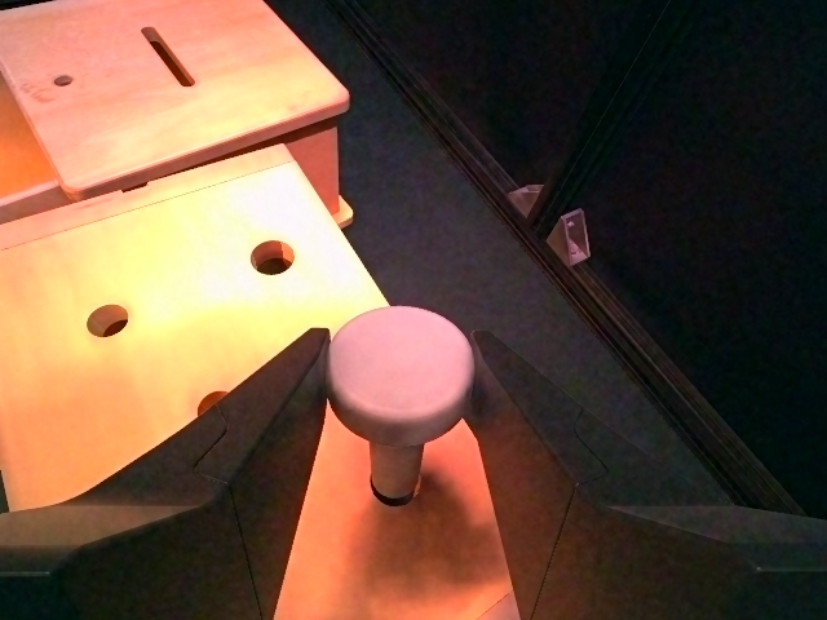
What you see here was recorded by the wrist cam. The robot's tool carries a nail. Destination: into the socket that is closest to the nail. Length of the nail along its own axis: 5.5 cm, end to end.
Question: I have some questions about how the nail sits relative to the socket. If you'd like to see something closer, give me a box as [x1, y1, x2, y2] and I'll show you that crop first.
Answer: [300, 370, 470, 540]
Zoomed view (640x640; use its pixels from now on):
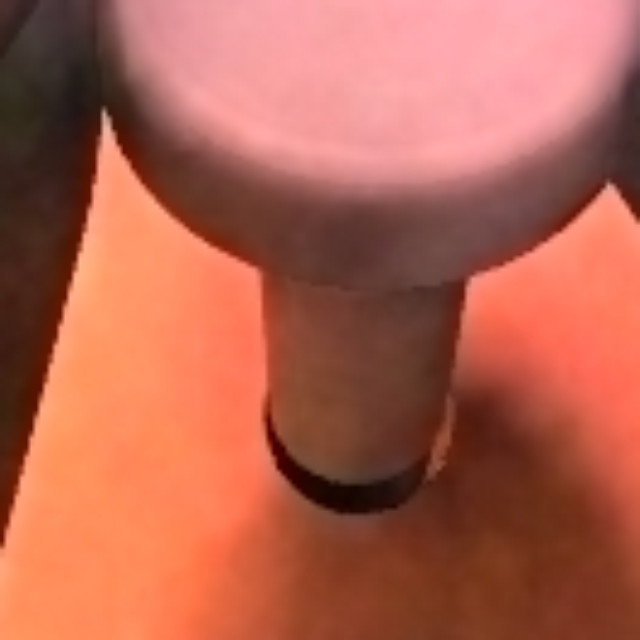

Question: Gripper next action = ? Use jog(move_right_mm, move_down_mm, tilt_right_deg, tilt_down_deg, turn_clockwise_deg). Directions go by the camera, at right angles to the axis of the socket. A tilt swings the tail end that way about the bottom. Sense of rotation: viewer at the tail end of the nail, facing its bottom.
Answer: jog(0.8, -0.2, 4, 17, 0)

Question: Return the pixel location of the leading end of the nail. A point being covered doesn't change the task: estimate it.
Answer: (358, 398)

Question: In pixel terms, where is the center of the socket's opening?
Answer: (359, 411)

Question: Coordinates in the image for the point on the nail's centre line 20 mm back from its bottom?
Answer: (364, 265)

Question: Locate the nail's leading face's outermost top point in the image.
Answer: (359, 317)

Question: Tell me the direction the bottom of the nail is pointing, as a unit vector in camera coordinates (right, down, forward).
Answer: [-0.05, 0.73, 0.69]

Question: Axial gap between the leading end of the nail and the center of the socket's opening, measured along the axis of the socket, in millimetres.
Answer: Unclear when looking along the axis: about 1 to 17 mm. A side view would help.

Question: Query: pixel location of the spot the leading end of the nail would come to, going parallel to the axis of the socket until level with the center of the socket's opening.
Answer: (349, 413)

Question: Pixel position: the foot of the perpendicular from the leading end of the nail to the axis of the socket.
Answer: (368, 396)
